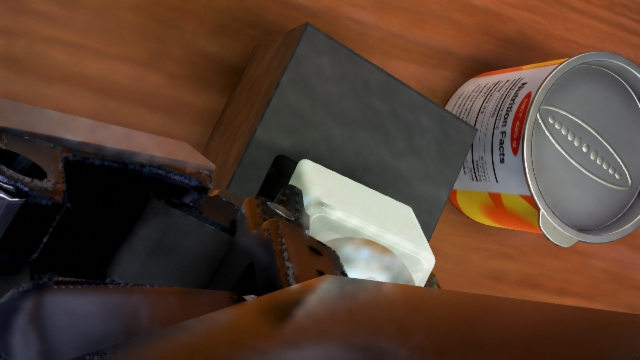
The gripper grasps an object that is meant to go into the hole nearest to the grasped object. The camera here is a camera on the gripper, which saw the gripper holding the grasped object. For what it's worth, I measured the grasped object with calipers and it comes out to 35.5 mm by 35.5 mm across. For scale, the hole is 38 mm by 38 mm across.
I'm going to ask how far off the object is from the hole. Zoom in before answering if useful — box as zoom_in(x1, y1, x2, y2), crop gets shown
zoom_in(130, 0, 490, 360)
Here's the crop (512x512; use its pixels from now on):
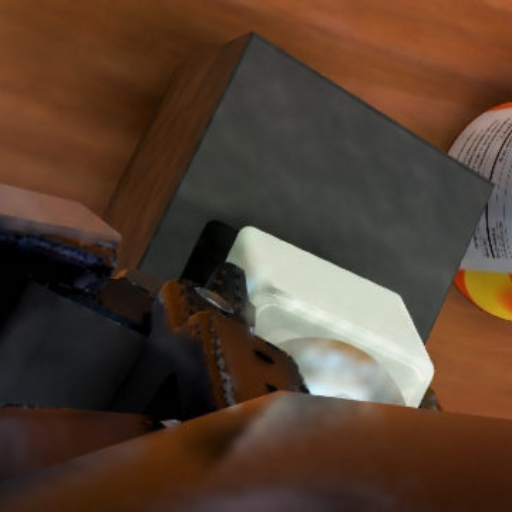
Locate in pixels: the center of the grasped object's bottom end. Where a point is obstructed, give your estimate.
x=286, y=340
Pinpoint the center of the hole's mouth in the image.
x=247, y=339
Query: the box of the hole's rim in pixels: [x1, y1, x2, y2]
[126, 215, 358, 459]
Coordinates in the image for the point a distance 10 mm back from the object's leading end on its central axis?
x=289, y=350
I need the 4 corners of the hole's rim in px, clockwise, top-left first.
x=209, y=215, x=358, y=296, x=284, y=459, x=126, y=387
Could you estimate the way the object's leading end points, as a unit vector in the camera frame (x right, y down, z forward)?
[-0.04, -0.11, 0.99]
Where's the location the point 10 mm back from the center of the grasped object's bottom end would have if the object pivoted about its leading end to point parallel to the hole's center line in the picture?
x=307, y=346
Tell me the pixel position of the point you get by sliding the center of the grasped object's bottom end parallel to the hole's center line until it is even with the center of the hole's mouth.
x=268, y=335
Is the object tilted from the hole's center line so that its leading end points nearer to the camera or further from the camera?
Further
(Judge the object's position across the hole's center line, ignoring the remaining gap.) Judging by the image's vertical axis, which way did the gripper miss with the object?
Up
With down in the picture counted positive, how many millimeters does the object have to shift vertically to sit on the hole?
2.0 mm
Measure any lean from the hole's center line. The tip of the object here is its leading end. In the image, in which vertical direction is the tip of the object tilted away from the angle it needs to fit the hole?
Up
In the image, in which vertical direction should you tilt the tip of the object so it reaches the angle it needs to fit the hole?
Down
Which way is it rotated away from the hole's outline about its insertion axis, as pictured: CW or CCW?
CCW
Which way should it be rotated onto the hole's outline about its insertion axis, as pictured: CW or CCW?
CW
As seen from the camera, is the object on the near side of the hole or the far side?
far
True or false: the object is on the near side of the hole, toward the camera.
False
